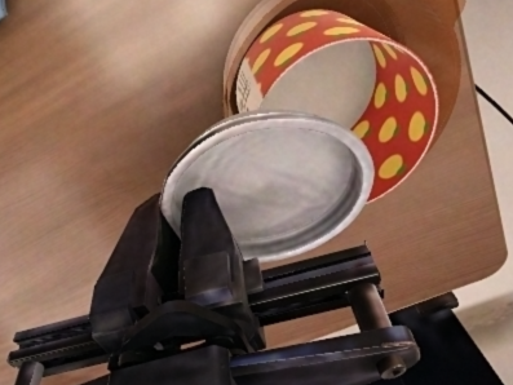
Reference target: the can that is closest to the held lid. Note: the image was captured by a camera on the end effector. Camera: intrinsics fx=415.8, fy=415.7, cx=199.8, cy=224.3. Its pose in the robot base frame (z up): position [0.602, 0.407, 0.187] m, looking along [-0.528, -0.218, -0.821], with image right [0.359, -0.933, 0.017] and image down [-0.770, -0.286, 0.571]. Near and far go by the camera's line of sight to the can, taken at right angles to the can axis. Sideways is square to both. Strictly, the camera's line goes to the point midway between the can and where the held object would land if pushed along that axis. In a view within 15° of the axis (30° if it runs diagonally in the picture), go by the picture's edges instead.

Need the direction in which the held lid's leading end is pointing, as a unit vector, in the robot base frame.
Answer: [0.25, 0.16, -0.96]

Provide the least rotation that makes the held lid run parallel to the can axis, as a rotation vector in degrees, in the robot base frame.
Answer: [-10, 14, 0]

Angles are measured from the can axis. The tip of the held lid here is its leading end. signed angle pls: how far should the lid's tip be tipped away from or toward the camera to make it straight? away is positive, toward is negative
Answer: +16°

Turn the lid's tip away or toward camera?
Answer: away

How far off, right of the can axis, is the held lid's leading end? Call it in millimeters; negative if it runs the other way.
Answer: -29.8

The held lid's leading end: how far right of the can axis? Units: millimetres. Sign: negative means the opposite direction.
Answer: -29.8

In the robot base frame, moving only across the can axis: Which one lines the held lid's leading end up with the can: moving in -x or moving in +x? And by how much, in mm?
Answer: 20.7 mm +x

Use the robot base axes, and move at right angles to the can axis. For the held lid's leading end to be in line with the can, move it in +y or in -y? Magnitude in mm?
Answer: 21.9 mm -y

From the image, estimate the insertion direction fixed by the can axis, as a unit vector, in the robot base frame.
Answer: [0.00, 0.00, -1.00]
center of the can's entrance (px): [342, 135]
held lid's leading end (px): [261, 182]
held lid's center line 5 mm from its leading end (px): [263, 193]
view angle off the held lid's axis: 48°
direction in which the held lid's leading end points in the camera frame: [-0.08, -0.78, 0.62]
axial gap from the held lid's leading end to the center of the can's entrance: 10.9 mm
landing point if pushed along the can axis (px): [256, 167]
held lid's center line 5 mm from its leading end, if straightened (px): [263, 190]
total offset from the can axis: 30.1 mm
